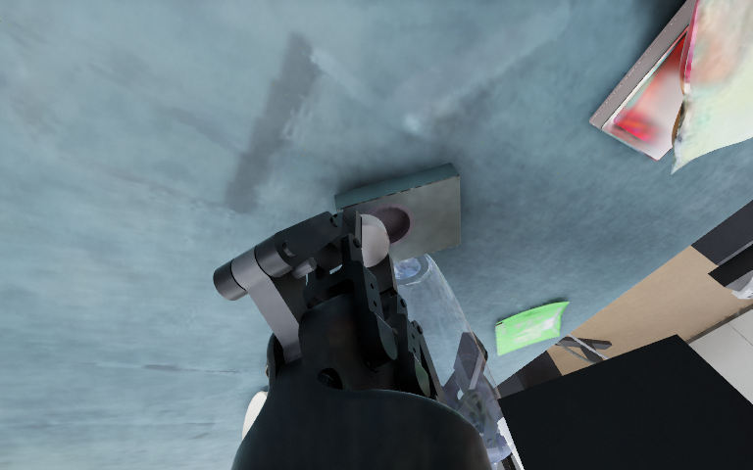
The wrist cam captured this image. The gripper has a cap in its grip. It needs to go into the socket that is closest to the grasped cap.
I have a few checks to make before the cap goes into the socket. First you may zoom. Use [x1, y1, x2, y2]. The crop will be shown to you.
[230, 150, 440, 360]
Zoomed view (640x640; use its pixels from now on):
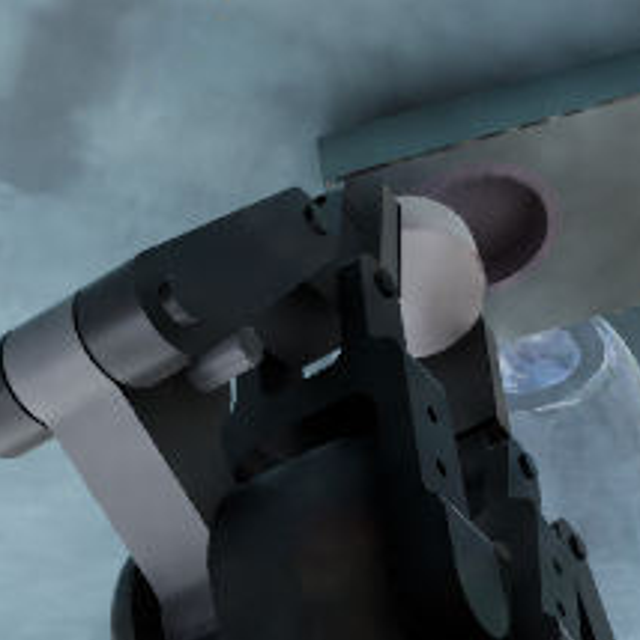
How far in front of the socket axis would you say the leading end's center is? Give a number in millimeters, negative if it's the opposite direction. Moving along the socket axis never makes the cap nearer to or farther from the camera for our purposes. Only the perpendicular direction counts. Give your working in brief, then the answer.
Leading end at [402, 259], socket at [474, 234]
Gap along the axis ≈ 15.3 mm
Pushed straight in, it lands at [392, 215]
Its miss has a component of 40.9 px toward the viewer
Scale that way ≈ 3.19 px/mm
Offset = 40.9 / 3.19 = 12.8 mm
So: +12.8
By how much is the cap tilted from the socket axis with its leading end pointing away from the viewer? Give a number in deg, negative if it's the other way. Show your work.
If it were straight, the cap would be seen about 43° from end-on
It's seen about 28° from end-on
Its back end leans 43 - 28 = 15° toward the viewer, so its leading end points away from the viewer
So: +15
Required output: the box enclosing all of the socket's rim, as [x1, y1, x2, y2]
[399, 174, 548, 289]
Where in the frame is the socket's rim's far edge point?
[486, 286]
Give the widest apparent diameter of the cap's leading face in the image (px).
146 px
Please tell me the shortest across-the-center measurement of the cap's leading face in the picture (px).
127 px
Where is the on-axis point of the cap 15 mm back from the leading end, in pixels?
[410, 293]
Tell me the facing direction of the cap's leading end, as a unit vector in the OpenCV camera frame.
[-0.14, -0.46, 0.87]
